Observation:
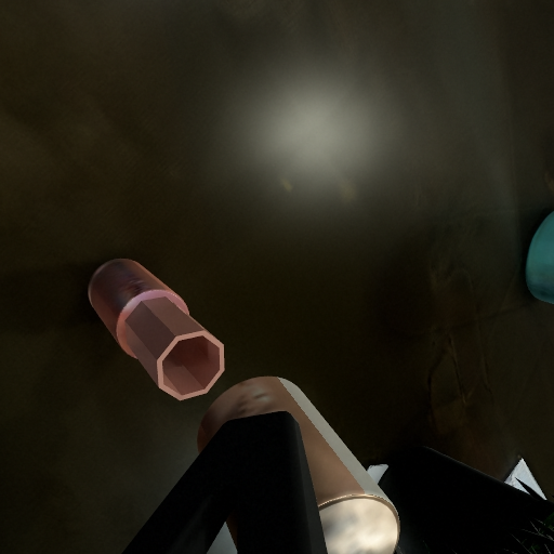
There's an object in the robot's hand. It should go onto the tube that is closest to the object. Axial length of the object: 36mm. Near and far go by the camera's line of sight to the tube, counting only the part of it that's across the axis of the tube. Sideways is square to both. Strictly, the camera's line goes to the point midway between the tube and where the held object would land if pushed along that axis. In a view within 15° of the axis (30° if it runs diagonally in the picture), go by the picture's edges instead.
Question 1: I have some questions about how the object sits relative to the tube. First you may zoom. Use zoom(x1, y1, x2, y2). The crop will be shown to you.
zoom(100, 260, 360, 520)
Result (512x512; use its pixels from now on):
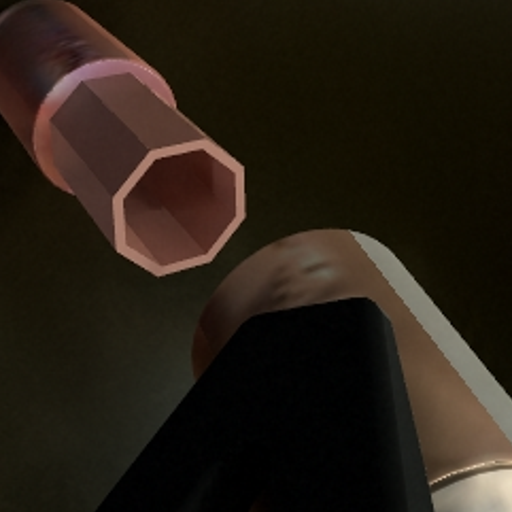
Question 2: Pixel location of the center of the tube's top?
[182, 208]
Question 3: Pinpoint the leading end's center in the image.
[303, 328]
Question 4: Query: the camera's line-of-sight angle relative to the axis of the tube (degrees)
33.7 degrees
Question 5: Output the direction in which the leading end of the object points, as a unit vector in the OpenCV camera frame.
[-0.39, -0.34, 0.86]
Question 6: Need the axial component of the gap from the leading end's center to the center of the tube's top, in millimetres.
34.4 mm
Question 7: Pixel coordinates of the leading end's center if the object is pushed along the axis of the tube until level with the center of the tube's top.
[186, 204]
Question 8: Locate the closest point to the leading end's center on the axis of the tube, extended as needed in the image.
[299, 332]
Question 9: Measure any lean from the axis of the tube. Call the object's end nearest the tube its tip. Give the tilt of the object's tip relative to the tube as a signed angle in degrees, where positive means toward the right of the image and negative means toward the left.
+8.8°
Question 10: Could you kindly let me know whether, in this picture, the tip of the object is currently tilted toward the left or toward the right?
The tip is tilted toward the right.
